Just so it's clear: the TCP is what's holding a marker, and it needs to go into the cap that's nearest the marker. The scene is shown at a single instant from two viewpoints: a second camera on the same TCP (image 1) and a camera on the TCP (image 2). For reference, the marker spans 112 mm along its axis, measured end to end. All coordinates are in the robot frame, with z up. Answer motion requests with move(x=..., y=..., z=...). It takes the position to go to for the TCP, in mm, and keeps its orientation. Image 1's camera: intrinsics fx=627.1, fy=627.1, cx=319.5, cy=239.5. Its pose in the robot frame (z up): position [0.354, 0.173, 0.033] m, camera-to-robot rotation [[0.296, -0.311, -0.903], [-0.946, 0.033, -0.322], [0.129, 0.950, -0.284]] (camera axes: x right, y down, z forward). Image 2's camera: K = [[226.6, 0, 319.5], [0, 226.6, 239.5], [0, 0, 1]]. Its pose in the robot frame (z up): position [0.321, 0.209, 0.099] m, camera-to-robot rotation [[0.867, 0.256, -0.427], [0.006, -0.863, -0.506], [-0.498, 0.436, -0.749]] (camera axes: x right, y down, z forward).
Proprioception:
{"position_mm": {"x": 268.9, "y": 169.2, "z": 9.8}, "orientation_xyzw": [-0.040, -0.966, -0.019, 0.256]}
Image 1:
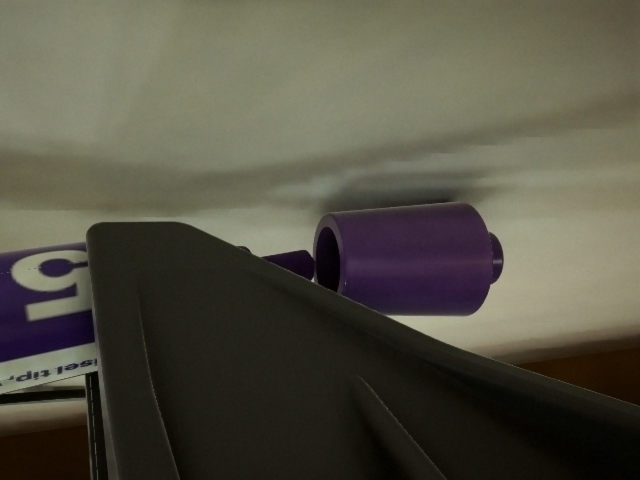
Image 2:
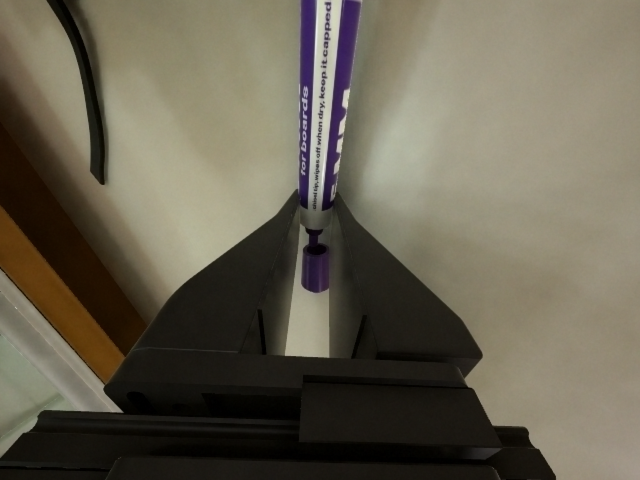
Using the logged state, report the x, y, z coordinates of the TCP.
{"x": 268.9, "y": 169.2, "z": 9.8}

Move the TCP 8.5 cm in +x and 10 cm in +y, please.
move(x=353.9, y=269.2, z=9.8)

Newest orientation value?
[-0.040, -0.966, -0.019, 0.256]
